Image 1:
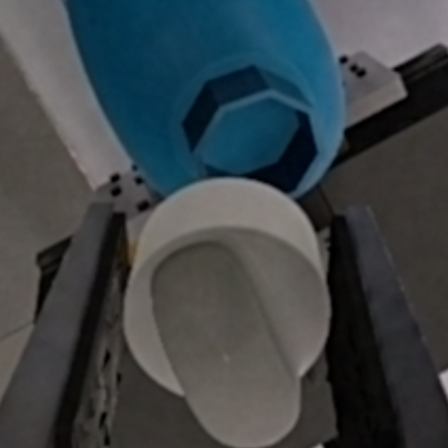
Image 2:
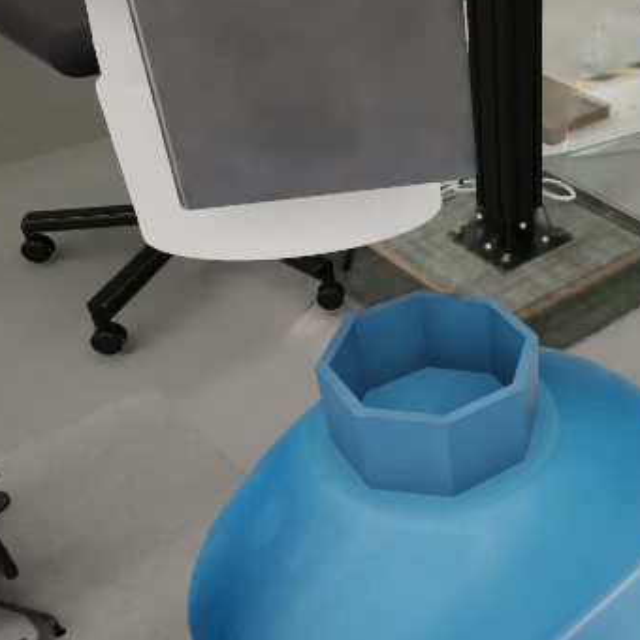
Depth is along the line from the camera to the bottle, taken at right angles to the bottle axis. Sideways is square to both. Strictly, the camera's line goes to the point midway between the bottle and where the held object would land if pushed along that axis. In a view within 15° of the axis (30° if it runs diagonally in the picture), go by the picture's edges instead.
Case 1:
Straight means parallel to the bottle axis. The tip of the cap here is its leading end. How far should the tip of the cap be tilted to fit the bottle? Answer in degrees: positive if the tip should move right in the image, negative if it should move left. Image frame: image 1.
-12.0°
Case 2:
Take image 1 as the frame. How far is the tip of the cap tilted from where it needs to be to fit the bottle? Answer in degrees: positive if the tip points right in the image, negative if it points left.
+12.0°
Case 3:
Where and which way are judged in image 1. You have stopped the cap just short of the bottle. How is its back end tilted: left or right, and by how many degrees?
Left, 12.0°
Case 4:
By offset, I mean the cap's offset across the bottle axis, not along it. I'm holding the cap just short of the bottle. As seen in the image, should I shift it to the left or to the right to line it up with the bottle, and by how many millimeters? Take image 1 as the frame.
To the right, 13.6 mm
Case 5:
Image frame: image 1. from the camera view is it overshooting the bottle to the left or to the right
to the left
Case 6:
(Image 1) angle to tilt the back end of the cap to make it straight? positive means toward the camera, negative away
-6.1°
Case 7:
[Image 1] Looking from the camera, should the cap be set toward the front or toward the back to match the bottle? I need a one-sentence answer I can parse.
It should be set toward the front.
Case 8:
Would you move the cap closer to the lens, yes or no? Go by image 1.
Yes
